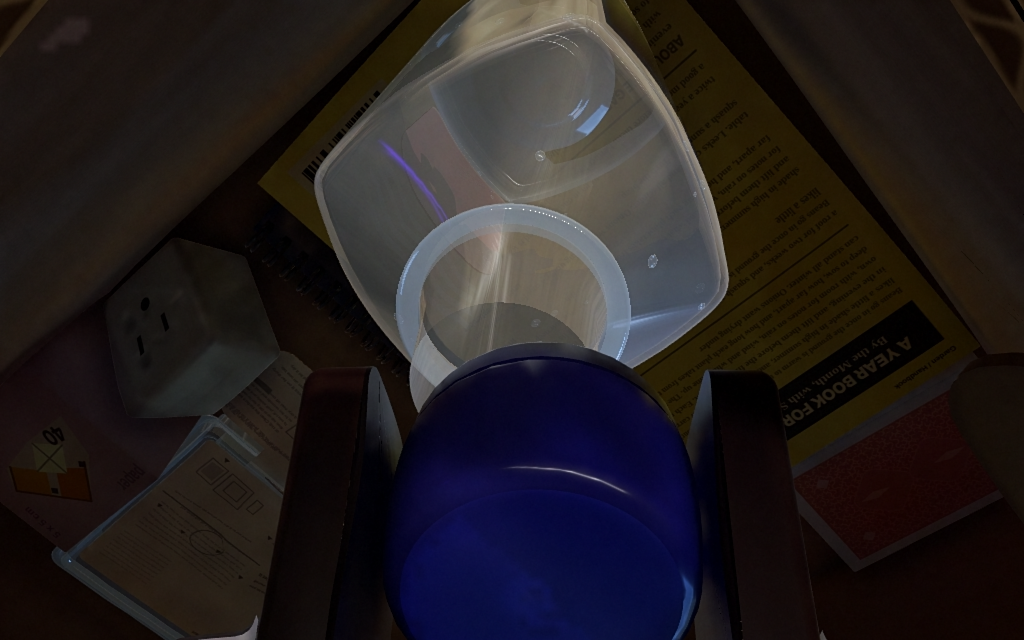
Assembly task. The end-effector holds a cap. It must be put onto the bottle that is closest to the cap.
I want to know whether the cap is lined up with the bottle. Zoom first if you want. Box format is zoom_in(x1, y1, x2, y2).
zoom_in(280, 80, 840, 640)
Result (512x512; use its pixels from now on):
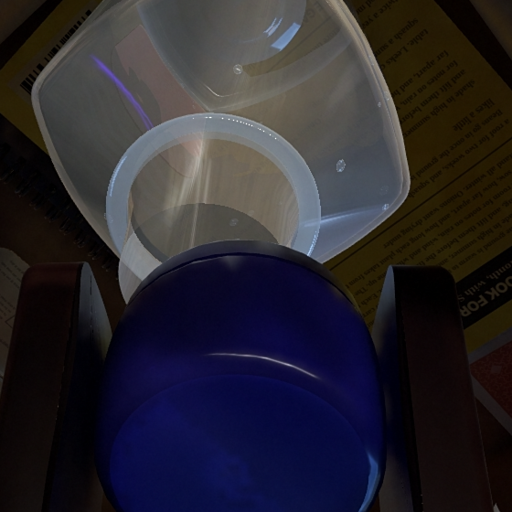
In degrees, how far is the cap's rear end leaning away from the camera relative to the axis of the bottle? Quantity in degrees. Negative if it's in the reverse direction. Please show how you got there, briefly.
If it were straight, the cap would be seen about 37° from end-on
It's seen about 36° from end-on
Its rear end leans 37 - 36 = 1° nearer to the camera, so its leading end points further from the camera
=> -1
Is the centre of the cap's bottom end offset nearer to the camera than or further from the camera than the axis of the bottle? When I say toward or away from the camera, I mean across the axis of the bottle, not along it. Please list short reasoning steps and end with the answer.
Leading end at (242, 343), bottle at (203, 280)
Gap along the axis ≈ 10.1 mm
Pushed straight on, it lands at (244, 297)
Its miss has a component of 13.2 px further from the camera
Scale that way ≈ 6.28 px/mm
Offset = 13.2 / 6.28 = 2.1 mm
=> Further
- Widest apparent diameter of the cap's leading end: 245 px
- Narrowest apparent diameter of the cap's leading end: 200 px
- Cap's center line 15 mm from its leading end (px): (239, 427)
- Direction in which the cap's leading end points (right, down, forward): [0.05, -0.45, 0.89]
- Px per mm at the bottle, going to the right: 7.5
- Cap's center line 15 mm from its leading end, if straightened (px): (238, 428)
